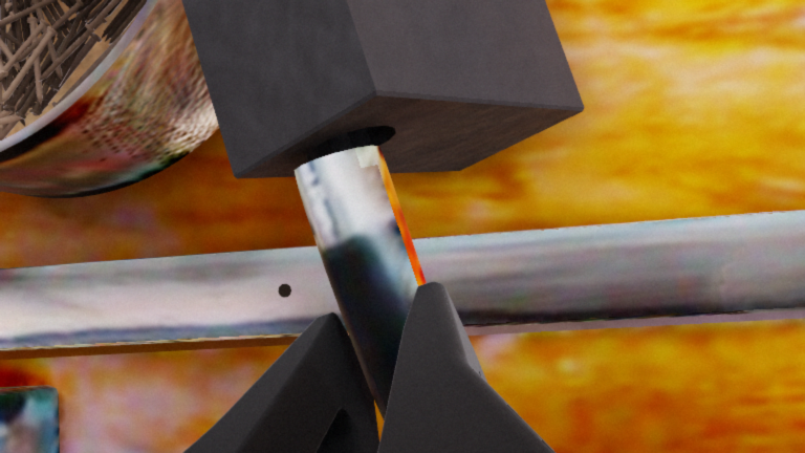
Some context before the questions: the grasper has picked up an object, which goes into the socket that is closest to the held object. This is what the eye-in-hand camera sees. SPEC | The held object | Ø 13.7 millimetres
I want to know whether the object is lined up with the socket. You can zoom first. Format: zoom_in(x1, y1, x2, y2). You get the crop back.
zoom_in(190, 70, 540, 420)
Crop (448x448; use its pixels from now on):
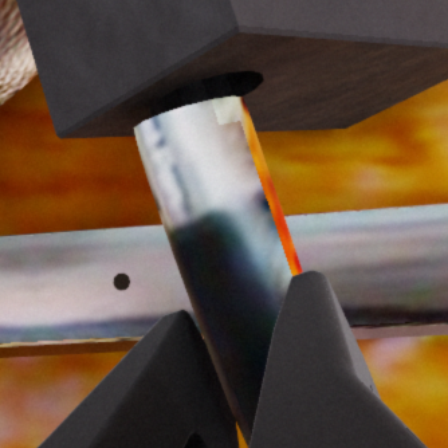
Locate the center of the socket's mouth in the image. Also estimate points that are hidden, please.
(206, 95)
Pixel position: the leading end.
(188, 112)
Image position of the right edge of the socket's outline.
(264, 77)
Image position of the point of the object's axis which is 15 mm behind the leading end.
(228, 235)
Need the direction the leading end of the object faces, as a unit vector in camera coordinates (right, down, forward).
[-0.31, -0.95, 0.06]
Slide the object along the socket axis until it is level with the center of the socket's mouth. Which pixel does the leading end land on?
(182, 94)
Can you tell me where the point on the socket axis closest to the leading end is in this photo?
(212, 112)
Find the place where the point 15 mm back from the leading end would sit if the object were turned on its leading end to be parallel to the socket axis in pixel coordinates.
(227, 235)
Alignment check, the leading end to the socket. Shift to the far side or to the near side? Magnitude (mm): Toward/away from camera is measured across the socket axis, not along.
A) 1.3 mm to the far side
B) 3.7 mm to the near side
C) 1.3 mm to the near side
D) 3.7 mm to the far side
D
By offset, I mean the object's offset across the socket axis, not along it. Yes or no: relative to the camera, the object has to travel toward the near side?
No
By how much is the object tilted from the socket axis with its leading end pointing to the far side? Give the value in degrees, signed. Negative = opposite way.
-5
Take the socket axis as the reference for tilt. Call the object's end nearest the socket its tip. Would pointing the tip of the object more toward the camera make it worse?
Yes
